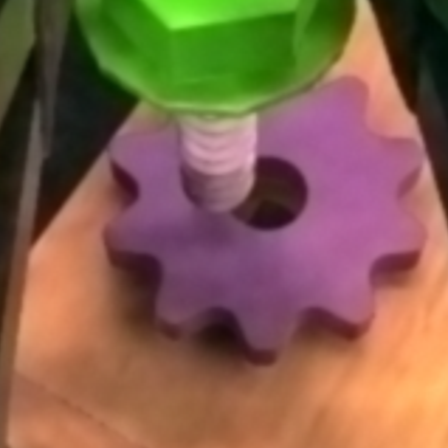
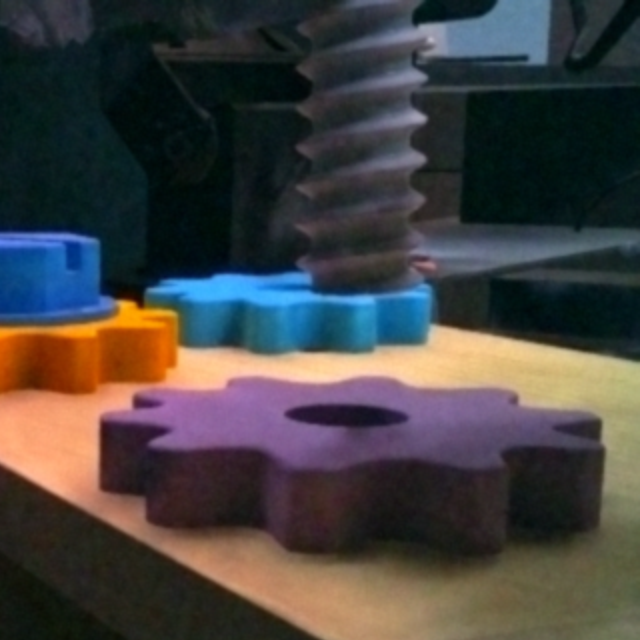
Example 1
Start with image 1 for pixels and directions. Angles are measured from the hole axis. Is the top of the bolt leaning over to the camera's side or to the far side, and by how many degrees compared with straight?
To the far side, 2 degrees.

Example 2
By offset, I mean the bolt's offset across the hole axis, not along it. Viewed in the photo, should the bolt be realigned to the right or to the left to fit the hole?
Right

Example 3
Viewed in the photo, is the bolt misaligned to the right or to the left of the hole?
Left

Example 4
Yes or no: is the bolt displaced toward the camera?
Yes

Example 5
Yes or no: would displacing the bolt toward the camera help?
No

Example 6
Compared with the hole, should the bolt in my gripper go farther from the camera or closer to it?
It should go farther from the camera.
